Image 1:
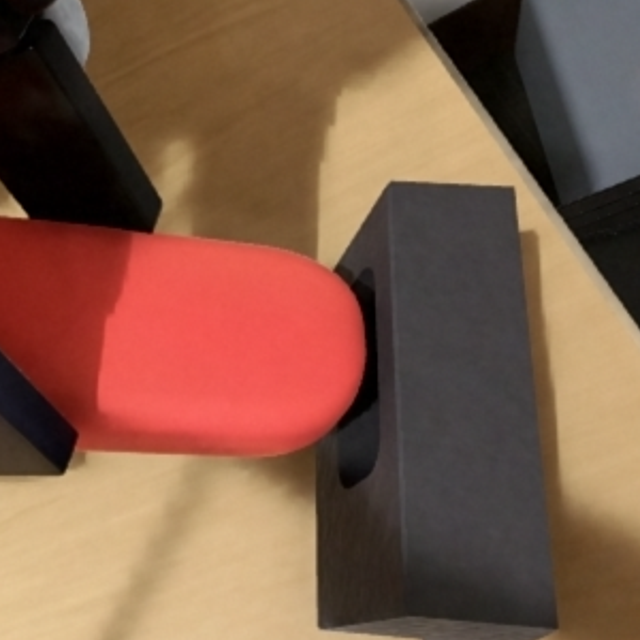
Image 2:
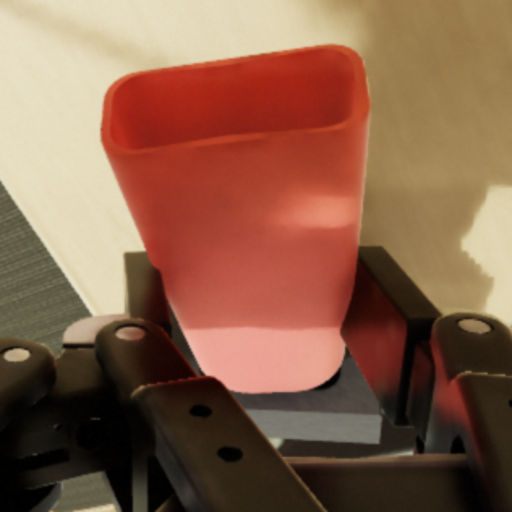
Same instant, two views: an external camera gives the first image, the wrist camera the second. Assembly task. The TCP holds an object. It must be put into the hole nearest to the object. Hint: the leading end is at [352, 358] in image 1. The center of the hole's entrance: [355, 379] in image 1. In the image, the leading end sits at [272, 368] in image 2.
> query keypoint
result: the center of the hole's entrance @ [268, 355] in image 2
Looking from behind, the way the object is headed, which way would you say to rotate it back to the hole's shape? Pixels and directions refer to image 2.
Clockwise.
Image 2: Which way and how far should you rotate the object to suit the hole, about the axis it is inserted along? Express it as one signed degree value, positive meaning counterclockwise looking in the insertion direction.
-5°
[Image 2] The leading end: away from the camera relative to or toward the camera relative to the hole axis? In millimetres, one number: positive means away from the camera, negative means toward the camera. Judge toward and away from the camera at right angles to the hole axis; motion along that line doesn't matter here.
-5.3
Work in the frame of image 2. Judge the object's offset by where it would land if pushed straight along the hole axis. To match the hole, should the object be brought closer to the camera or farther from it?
Farther
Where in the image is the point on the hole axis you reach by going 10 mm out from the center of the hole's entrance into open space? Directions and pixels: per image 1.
[298, 375]
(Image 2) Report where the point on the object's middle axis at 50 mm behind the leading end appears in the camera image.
[257, 274]
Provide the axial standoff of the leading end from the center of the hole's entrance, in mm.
2.3 mm
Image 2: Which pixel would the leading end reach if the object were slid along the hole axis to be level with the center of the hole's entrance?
[273, 372]
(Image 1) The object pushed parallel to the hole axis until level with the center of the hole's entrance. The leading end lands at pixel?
[366, 359]
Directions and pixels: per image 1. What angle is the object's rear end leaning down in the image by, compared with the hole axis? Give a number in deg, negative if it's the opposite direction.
-1
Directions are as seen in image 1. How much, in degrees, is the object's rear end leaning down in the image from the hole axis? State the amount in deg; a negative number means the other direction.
-1
